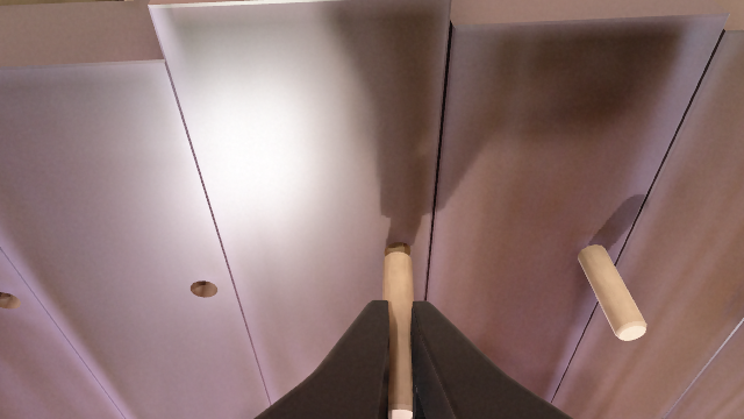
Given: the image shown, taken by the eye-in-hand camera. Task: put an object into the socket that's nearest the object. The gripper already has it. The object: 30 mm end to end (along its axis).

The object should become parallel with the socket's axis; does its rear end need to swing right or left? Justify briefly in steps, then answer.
Leading end at (397, 258)
30 mm back along its center line: (399, 415)
If it were straight, that would be at (419, 406)
The difference has a component of 21.0 px left
At about 6.47 px/mm, that's 21.0 / 6.47 = 3.2 mm
Its rear end leans asin(3.2 / 30) = 6° that way, so its leading end points right
Answer: Right
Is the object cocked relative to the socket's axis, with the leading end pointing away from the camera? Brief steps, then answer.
Leading end at (397, 258)
30 mm back along its center line: (399, 415)
If it were straight, that would be at (419, 406)
The difference has a component of 7.3 px away from the camera
At about 2.98 px/mm, that's 7.3 / 2.98 = 2.4 mm
Its rear end leans asin(2.4 / 30) = 5° that way, so its leading end points towards the camera
Answer: No
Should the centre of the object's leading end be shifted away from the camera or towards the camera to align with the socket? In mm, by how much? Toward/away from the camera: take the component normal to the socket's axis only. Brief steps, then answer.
Leading end at (397, 258), socket at (397, 251)
Gap along the axis ≈ 2.4 mm
Pushed straight in, it lands at (396, 249)
Its miss has a component of 2.1 px towards the camera
Scale that way ≈ 3.39 px/mm
Offset = 2.1 / 3.39 = 0.6 mm
Answer: Away, 0.6 mm
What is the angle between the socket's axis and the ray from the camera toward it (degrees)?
48°
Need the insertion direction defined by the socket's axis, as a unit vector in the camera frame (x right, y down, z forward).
[-0.08, -0.68, 0.72]
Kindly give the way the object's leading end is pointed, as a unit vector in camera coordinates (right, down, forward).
[0.02, -0.75, 0.66]
